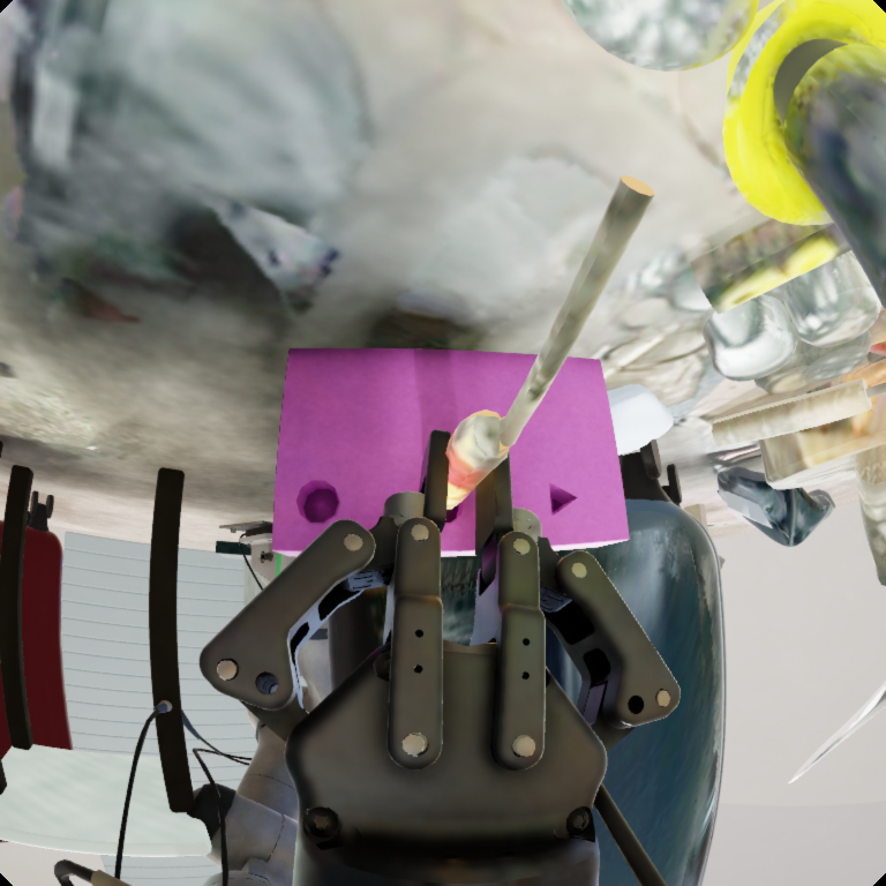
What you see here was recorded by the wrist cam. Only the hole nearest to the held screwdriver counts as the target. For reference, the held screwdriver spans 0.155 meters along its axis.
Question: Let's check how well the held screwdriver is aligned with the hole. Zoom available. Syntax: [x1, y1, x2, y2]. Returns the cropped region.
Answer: [390, 420, 510, 540]
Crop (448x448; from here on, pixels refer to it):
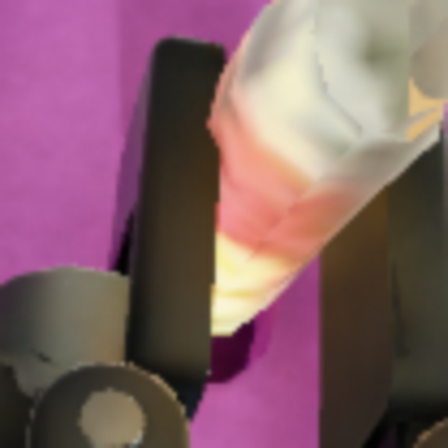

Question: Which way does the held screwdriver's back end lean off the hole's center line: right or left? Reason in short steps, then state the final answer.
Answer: Leading end at (205,264)
50 mm back along its center line: (296,119)
If it were straight, that would be at (277,144)
The difference has a component of 19.6 px right
At about 10.75 px/mm, that's 19.6 / 10.75 = 1.8 mm
Its back end leans asin(1.8 / 50) = 2° that way, so its leading end points left
=> Right

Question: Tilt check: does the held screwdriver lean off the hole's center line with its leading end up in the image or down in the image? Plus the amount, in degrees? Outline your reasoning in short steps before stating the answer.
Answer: Leading end at (205,264)
50 mm back along its center line: (296,119)
If it were straight, that would be at (277,144)
The difference has a component of 26.3 px up in the image
At about 10.44 px/mm, that's 26.3 / 10.44 = 2.5 mm
Its back end leans asin(2.5 / 50) = 3° that way, so its leading end points down in the image
=> 3 degrees down

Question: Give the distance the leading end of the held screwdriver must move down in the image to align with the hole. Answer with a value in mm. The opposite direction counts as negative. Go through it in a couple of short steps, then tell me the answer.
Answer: Leading end at (205,264), hole at (199,304)
Gap along the axis ≈ 2.0 mm
Pushed straight in, it lands at (202,267)
Its miss has a component of 36.8 px up in the image
Scale that way ≈ 8.01 px/mm
Offset = 36.8 / 8.01 = 4.6 mm
=> 4.6

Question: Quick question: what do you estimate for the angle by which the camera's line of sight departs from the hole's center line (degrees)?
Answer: 13

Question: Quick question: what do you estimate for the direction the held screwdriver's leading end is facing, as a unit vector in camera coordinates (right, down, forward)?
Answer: [-0.16, 0.37, 0.91]

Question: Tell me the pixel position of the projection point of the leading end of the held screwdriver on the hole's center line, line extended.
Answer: (201,301)
